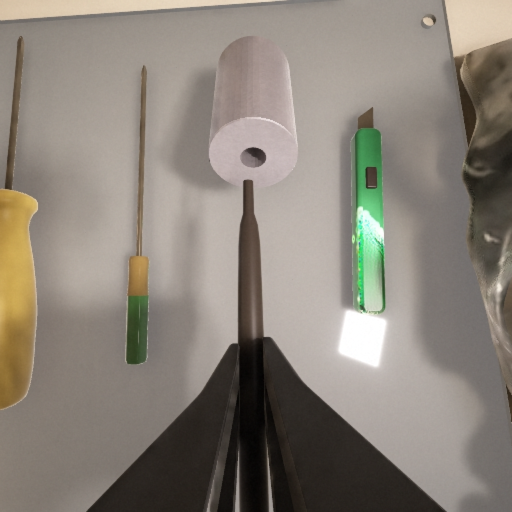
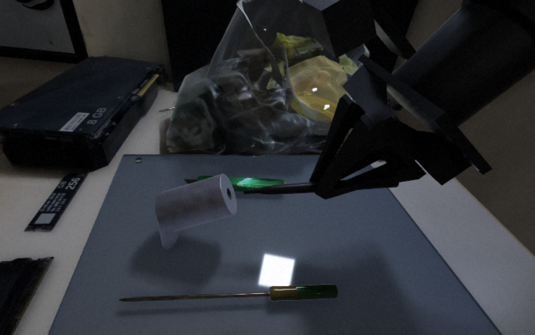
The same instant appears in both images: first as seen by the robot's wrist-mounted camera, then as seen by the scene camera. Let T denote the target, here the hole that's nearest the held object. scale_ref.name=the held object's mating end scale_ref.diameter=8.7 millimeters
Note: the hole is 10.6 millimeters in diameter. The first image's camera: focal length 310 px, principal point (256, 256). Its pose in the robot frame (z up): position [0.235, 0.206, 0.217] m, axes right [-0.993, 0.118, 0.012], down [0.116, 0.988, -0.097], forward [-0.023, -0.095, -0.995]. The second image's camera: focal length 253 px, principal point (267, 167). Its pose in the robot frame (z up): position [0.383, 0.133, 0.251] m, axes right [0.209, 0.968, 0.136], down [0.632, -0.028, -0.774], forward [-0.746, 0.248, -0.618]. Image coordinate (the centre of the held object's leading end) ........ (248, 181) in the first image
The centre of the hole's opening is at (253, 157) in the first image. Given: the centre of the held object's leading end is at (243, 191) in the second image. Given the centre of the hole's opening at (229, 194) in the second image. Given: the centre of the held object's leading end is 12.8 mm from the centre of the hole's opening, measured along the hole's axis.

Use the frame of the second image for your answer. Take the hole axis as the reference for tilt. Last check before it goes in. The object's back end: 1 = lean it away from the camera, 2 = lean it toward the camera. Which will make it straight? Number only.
2

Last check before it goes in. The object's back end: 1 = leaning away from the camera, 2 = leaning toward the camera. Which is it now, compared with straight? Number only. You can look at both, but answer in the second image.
1

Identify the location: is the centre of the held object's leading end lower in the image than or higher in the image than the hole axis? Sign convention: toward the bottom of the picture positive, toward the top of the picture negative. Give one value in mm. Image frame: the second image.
2

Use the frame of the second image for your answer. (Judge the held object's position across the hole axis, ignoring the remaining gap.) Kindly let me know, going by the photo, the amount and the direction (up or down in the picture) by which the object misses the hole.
Down, 2 mm

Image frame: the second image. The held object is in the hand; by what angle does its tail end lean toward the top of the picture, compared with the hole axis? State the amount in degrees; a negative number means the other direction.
-12

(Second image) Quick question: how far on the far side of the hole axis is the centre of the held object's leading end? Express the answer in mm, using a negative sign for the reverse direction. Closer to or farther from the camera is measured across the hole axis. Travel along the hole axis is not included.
-1

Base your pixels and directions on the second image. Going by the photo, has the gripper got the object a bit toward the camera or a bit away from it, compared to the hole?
A bit toward the camera, 1 mm.
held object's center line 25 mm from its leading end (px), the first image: (249, 244)
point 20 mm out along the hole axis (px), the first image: (253, 195)
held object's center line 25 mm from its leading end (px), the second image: (272, 190)
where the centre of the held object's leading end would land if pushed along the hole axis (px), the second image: (229, 196)
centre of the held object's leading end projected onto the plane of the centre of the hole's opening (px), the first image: (248, 158)
